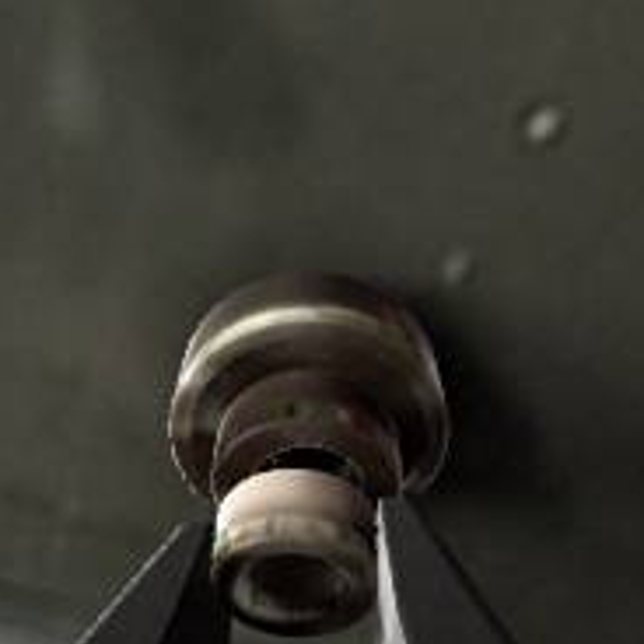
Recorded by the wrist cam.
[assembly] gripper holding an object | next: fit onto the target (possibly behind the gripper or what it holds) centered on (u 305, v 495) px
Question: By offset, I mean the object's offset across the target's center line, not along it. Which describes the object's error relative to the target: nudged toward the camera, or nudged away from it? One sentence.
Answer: It's nudged away from the camera.

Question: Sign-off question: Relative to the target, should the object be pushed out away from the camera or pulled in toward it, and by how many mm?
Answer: In toward the camera, 2.9 mm

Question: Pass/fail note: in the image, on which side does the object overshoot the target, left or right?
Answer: Left

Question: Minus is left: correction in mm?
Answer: 0.7 mm
